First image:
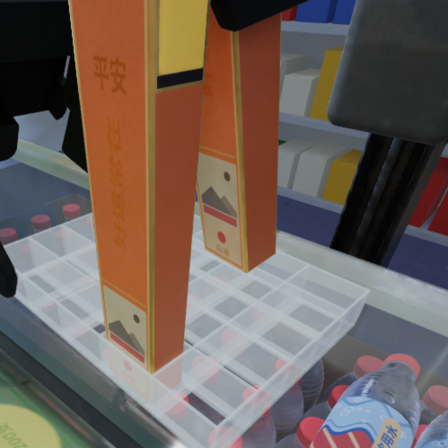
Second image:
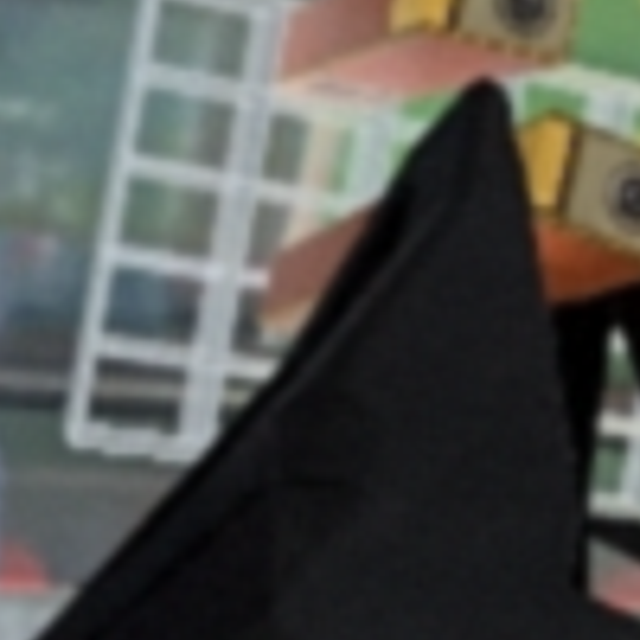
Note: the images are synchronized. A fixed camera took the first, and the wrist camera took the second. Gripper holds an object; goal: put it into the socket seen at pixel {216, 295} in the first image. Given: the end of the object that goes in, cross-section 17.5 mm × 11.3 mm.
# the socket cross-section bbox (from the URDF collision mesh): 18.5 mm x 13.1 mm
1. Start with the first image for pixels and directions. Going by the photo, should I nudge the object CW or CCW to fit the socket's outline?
Nudge it 9° CCW.
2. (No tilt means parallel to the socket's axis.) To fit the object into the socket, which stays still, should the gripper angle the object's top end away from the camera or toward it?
Angle the top end 8 degrees away from the camera.
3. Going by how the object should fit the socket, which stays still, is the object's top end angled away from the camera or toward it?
The top end is angled 8 degrees toward the camera.
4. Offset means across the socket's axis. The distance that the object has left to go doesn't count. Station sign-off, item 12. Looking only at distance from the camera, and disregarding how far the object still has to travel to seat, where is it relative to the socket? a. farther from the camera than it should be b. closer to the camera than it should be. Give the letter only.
a
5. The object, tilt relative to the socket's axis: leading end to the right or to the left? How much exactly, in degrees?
Right, 11 degrees
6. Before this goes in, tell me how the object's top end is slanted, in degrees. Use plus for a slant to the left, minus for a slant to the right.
+11°
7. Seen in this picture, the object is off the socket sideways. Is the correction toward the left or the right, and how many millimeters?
Toward the left, 4.5 mm
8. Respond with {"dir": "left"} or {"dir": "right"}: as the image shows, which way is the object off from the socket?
{"dir": "right"}
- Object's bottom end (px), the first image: [239, 252]
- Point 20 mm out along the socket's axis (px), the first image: [224, 231]
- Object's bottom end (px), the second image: [320, 306]
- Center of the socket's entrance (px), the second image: [310, 242]
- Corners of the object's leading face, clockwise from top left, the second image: [274, 250], [383, 289], [365, 362], [253, 324]
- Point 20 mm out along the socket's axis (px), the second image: [344, 245]
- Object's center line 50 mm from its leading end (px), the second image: [473, 246]
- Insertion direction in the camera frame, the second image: [-0.34, -0.06, 0.94]
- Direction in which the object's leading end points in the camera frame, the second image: [-0.44, 0.14, 0.89]
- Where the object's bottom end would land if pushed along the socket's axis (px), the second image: [303, 302]
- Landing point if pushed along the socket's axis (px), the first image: [234, 282]
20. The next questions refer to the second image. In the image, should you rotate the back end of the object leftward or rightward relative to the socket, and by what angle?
Leftward, 7°
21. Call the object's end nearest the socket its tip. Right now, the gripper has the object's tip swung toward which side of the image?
Left
